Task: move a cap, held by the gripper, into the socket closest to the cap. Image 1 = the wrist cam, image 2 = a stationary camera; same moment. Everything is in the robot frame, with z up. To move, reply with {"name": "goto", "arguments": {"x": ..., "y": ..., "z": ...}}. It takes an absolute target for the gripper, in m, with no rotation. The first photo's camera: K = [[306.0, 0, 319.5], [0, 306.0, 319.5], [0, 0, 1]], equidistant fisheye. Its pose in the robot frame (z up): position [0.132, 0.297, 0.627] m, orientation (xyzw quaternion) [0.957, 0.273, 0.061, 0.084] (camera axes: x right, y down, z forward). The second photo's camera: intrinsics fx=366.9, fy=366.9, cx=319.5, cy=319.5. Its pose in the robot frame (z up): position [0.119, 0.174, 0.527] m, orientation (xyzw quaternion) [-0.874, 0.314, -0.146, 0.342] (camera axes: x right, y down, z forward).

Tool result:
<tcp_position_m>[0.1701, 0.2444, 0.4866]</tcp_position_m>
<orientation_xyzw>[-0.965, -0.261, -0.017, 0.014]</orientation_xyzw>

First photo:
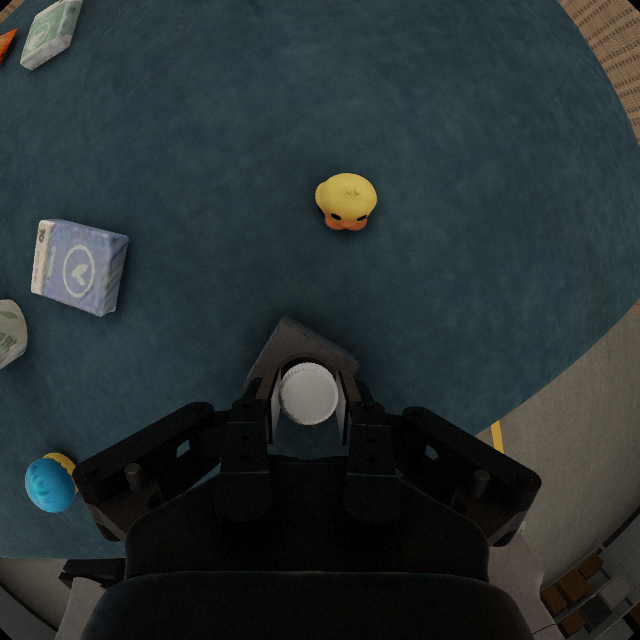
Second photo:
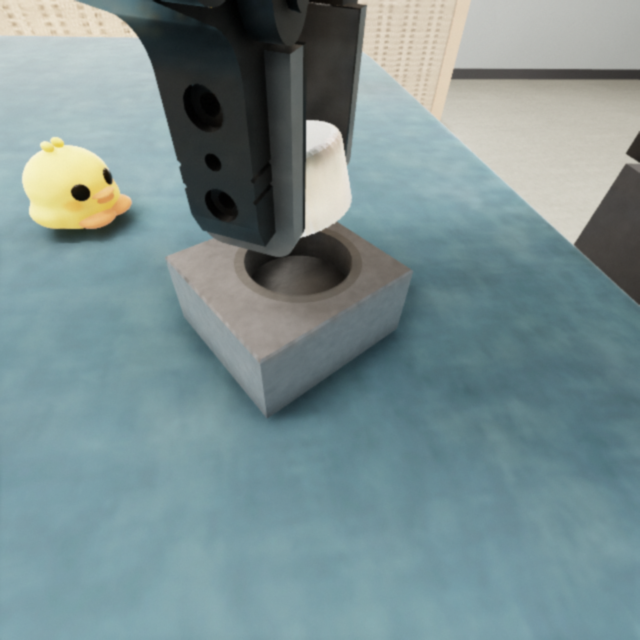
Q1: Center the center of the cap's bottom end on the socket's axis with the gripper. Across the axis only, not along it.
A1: {"name": "goto", "arguments": {"x": 0.1697, "y": 0.2424, "z": 0.4866}}
